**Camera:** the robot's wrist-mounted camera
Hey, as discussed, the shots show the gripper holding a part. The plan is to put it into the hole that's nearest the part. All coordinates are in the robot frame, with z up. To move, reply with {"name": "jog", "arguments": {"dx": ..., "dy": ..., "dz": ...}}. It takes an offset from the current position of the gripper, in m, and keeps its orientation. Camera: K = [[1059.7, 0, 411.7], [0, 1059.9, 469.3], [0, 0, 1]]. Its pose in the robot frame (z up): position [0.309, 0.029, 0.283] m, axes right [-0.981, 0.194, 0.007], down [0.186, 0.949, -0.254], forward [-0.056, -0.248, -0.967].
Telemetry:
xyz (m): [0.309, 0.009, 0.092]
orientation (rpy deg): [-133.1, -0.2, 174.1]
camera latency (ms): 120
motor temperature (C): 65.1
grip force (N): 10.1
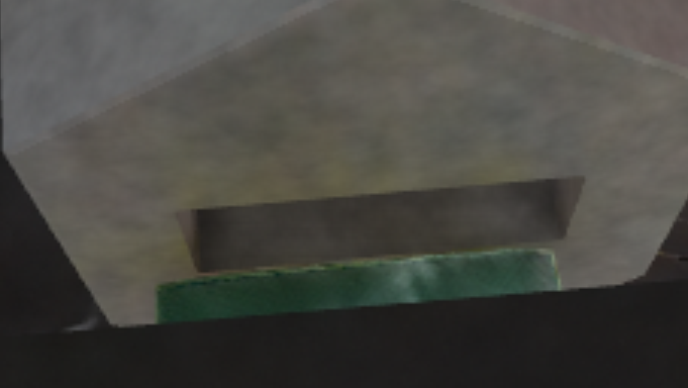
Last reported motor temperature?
65.1 C

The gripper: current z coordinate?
0.092
